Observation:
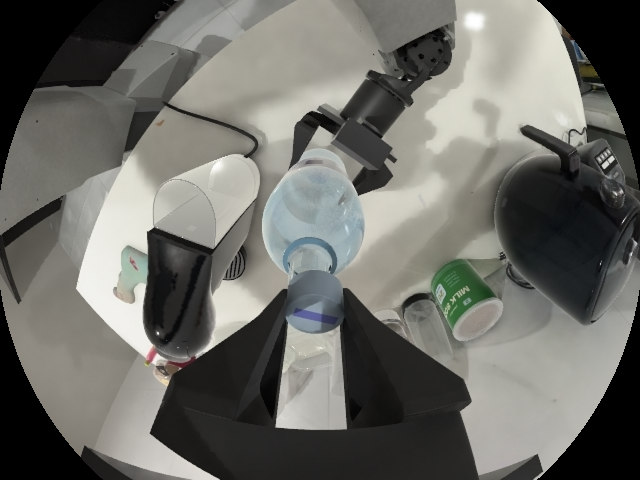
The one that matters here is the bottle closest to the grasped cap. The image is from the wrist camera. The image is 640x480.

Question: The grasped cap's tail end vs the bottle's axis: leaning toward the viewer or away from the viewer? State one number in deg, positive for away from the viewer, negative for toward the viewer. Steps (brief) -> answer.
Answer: Leading end at (315, 291)
10 mm back along its center line: (314, 305)
If it were straight, that would be at (314, 305)
The difference has a component of 0.2 px away from the viewer
At about 1.45 px/mm, that's 0.2 / 1.45 = 0.1 mm
Its tail end leans asin(0.1 / 10) = 1° that way, so its leading end points toward the viewer
Answer: 1

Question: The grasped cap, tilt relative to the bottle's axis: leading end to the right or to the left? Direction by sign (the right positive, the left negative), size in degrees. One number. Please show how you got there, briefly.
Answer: Leading end at (315, 291)
10 mm back along its center line: (314, 305)
If it were straight, that would be at (314, 305)
The difference has a component of 0.3 px to the right
At about 2.09 px/mm, that's 0.3 / 2.09 = 0.1 mm
Its tail end leans asin(0.1 / 10) = 1° that way, so its leading end points to the left
Answer: -1

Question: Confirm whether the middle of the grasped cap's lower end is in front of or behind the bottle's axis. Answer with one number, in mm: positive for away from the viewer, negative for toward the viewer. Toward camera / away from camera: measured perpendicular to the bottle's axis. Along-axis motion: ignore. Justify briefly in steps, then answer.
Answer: Leading end at (315, 291), bottle at (307, 282)
Gap along the axis ≈ 5.4 mm
Pushed straight on, it lands at (315, 285)
Its miss has a component of 2.1 px away from the viewer
Scale that way ≈ 1.44 px/mm
Offset = 2.1 / 1.44 = 1.5 mm
Answer: 1.5

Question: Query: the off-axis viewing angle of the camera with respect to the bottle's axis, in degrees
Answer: 40 deg

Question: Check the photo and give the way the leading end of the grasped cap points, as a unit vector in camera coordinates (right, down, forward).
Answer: [0.00, -0.49, 0.87]

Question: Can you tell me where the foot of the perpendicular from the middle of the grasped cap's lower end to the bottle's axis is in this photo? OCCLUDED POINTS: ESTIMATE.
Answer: (307, 289)
